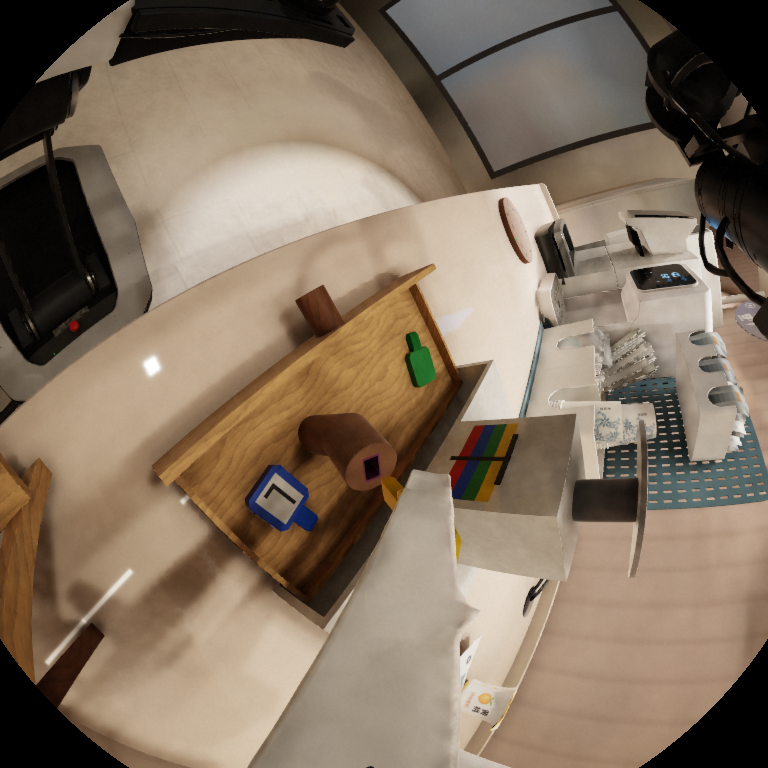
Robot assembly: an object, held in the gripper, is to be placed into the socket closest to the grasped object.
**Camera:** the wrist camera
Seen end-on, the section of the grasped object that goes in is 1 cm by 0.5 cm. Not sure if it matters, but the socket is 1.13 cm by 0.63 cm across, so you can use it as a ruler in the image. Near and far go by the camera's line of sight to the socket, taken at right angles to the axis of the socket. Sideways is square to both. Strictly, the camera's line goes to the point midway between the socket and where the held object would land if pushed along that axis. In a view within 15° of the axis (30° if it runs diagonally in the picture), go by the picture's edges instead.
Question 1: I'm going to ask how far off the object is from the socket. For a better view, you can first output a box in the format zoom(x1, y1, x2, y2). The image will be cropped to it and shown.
zoom(310, 430, 410, 530)
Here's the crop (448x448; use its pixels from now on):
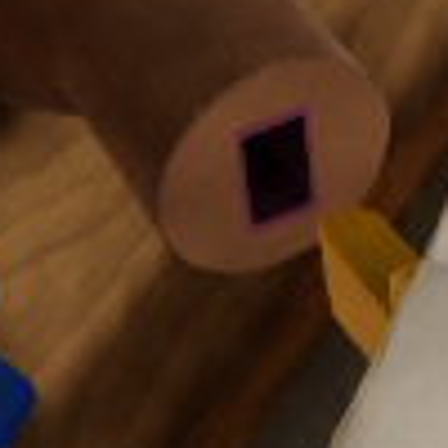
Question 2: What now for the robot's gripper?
Twist the object 2° clockwise, as seen from its back end. Move the object 7 mm farther from the camera. Then slide it straight in.
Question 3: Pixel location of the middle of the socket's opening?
[278, 171]
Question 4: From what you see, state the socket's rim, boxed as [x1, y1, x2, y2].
[241, 113, 312, 227]
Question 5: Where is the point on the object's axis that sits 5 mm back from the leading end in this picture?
[369, 282]
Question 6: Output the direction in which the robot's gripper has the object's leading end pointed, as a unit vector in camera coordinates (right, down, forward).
[-0.50, -0.39, 0.78]
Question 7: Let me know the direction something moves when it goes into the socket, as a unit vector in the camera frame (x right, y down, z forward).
[-0.50, -0.40, 0.77]
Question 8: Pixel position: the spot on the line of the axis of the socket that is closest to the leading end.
[367, 280]
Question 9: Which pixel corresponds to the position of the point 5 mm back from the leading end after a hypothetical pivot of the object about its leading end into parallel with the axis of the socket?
[369, 282]
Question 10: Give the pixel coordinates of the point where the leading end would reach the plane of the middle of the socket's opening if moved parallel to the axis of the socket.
[247, 132]
